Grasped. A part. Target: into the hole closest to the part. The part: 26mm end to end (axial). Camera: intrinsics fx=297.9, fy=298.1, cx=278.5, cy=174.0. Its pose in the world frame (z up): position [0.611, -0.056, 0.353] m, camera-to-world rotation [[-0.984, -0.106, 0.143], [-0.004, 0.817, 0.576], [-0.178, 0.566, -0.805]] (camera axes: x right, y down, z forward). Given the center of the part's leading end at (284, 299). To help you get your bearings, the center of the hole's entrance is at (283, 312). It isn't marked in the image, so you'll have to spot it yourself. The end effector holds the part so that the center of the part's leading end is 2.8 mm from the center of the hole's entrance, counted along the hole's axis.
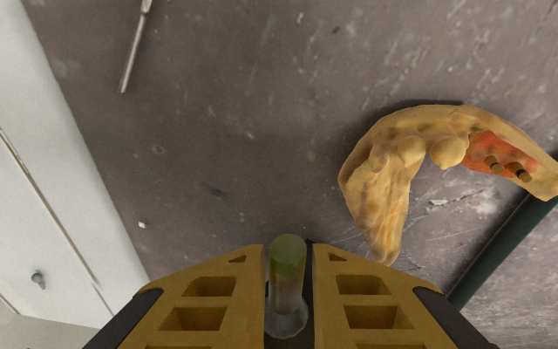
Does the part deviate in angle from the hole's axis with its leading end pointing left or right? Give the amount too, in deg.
Left, 0.5°

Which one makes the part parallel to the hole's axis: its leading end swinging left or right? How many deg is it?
Right, 0.5°

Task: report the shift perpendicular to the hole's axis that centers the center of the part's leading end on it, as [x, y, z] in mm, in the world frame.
[-0.3, 0.0, 3.3]

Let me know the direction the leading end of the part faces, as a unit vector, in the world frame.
[0.01, 1.00, 0.00]

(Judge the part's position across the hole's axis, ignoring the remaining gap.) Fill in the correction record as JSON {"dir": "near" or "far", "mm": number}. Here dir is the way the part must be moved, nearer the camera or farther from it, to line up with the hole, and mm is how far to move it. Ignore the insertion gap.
{"dir": "near", "mm": 3.3}

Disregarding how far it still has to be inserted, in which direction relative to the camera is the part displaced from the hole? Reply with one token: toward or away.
away

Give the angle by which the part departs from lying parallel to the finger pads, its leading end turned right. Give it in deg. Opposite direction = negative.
-3.2

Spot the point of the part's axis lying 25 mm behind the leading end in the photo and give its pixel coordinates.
(287, 251)

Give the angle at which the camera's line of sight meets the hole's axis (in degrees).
30.0°

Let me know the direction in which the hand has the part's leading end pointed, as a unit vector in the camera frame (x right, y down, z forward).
[-0.02, 0.82, 0.58]

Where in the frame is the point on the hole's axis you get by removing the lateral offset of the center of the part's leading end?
(283, 308)

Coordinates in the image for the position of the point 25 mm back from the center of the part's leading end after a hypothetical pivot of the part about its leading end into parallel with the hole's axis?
(286, 251)

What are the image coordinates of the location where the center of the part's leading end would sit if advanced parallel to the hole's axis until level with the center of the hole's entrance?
(284, 303)

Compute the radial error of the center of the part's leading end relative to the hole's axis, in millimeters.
3.3 mm
